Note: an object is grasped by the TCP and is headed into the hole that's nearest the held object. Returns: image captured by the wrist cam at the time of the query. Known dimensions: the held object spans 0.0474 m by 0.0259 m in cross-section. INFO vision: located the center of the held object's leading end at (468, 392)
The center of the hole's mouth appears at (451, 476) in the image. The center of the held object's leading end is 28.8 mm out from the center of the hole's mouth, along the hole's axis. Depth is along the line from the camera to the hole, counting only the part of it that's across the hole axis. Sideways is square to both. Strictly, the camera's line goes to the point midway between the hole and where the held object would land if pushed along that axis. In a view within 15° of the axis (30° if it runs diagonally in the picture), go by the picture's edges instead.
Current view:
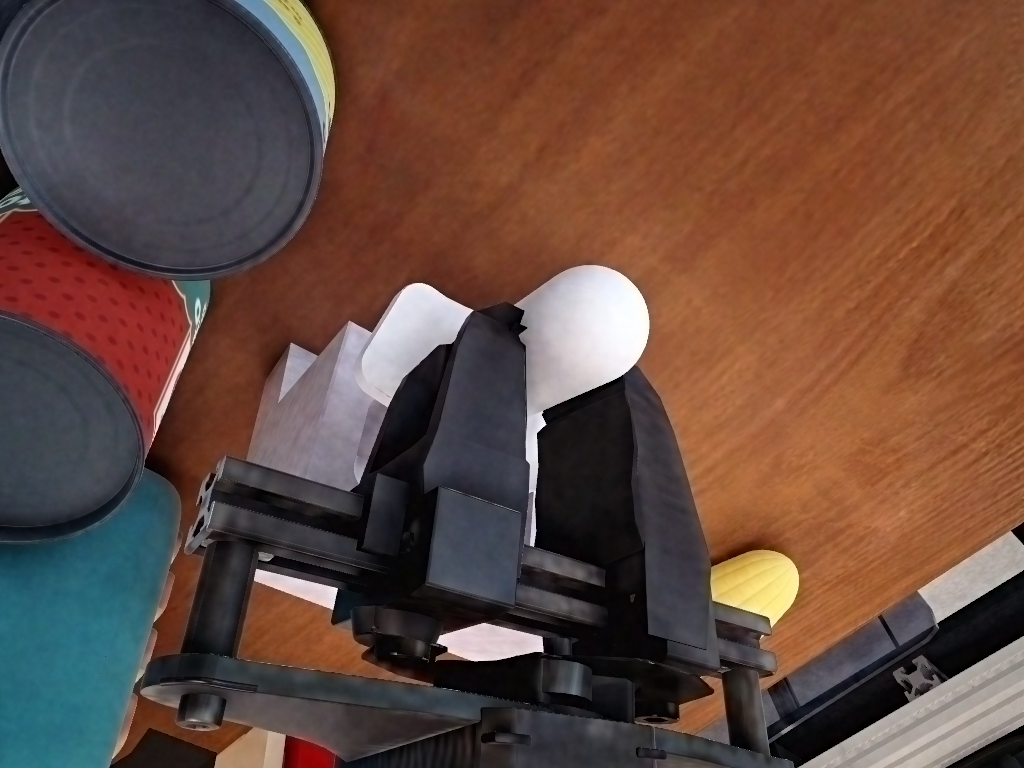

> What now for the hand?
Tilt the object's tail end 7° up in the image and 20° away from the camera, pivoting on its leading end. Turn it 9° counterclockwise, as seen from its tail end. Move the object 12 mm down in the image and 8 mm away from the camera. Then slide it straight in.

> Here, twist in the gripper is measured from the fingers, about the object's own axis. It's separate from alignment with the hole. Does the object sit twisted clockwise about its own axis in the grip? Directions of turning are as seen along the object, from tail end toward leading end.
Yes

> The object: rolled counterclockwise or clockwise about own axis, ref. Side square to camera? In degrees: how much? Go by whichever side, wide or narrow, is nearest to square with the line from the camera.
Counterclockwise, 31°

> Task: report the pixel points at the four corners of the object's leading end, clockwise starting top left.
(403, 280), (576, 403), (531, 503), (342, 379)

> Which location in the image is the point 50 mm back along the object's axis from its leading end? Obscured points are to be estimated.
(602, 322)

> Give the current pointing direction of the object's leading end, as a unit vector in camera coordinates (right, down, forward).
[-0.47, 0.23, 0.85]

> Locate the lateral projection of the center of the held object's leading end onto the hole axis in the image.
(523, 421)

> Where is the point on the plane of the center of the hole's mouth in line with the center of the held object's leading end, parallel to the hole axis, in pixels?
(398, 452)
